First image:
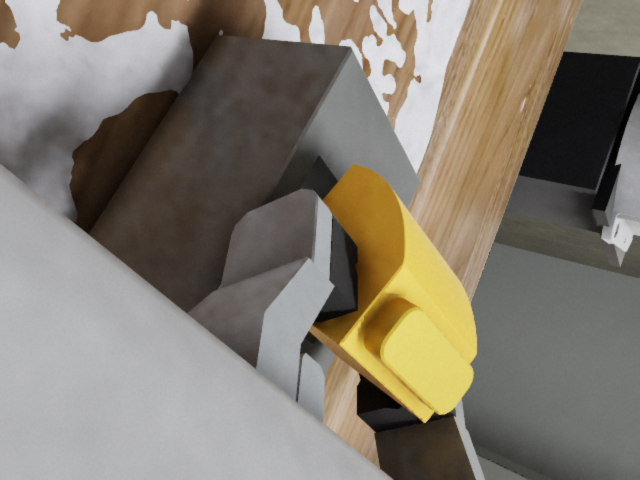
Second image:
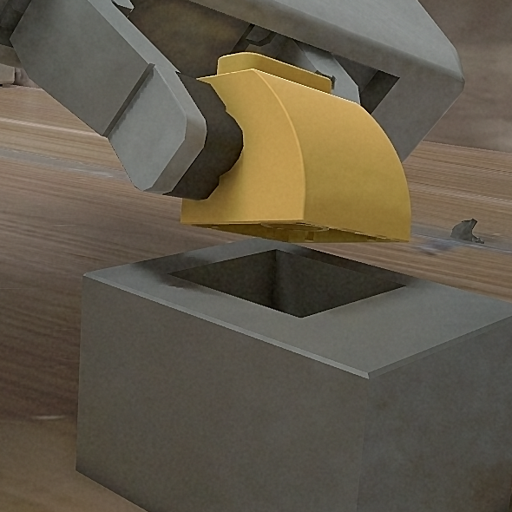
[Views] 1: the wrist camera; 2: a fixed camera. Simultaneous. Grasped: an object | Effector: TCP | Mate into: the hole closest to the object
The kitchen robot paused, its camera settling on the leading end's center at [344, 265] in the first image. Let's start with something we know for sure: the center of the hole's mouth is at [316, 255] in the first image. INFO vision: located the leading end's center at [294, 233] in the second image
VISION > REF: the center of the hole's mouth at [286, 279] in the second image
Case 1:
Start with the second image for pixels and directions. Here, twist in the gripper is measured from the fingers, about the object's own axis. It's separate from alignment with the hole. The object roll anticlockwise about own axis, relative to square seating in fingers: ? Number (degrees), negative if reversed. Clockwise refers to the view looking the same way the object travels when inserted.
1

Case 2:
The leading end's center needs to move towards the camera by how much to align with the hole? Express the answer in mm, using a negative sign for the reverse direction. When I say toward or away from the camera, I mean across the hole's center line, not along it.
1.6

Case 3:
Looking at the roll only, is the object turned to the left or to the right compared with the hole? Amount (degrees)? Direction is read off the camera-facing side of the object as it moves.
4 deg left

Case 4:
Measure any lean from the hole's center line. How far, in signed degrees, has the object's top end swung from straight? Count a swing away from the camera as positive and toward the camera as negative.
+19°

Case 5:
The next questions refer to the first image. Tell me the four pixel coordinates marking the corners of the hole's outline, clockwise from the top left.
[318, 154], [372, 228], [313, 344], [243, 291]

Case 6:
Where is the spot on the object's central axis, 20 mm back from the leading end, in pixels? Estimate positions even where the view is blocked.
[407, 299]

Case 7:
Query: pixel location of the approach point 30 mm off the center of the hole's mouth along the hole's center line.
[435, 295]

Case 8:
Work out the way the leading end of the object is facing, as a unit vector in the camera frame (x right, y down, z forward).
[-0.56, -0.29, 0.77]

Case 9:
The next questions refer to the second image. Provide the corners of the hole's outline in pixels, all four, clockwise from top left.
[166, 273], [275, 249], [407, 285], [300, 318]

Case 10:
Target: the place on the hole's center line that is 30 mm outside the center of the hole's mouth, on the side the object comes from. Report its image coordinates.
[299, 125]

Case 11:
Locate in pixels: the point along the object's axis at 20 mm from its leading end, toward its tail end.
[301, 131]

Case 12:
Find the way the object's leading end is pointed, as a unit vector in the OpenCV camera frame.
[-0.09, 0.99, -0.12]

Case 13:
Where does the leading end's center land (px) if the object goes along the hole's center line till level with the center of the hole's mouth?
[290, 277]

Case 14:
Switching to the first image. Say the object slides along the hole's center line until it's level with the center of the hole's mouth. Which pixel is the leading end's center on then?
[312, 254]

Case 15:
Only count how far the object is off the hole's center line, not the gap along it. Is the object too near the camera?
Yes

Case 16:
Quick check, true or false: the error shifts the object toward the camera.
True
